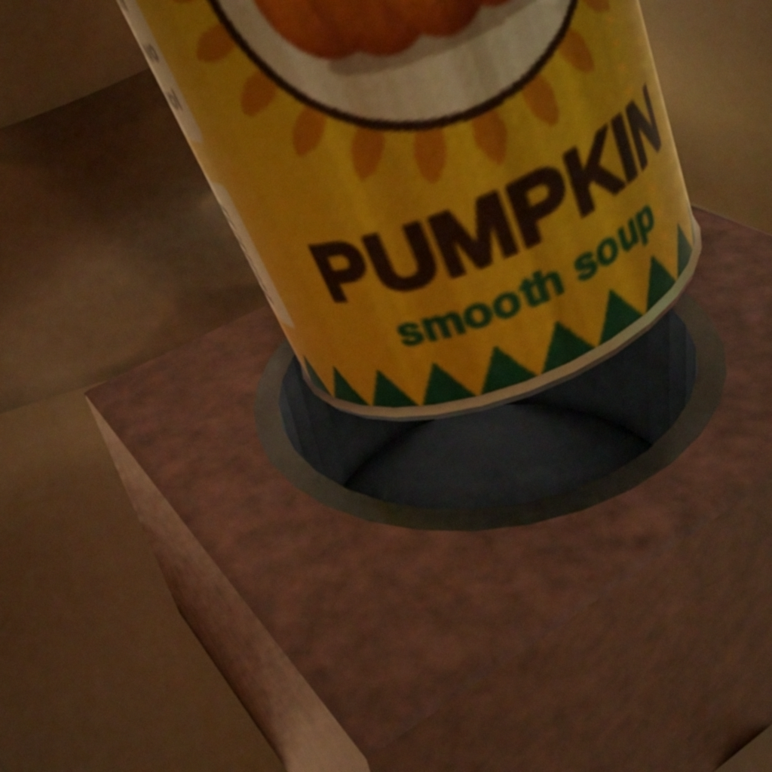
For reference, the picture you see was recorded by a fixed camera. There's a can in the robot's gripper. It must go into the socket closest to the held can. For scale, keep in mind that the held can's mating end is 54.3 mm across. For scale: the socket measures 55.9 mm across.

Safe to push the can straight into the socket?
Not yet. Swing the can's tail end 12° right and 5° to the near side, pivoting on its leading end. Move the can 2.7 mm left and 3.0 mm to the near side. Then guide it straight in.

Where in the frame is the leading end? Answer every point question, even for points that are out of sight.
x=492, y=294

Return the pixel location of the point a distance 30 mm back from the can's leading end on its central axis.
x=412, y=80

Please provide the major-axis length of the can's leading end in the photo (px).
421 px

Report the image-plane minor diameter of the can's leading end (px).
188 px

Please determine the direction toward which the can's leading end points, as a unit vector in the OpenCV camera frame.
[0.37, 0.80, 0.48]

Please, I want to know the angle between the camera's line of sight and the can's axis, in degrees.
64°

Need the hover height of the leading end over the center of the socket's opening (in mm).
9.0 mm

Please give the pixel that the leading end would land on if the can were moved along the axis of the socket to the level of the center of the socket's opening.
x=499, y=349

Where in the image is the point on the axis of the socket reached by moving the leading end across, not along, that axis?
x=473, y=308
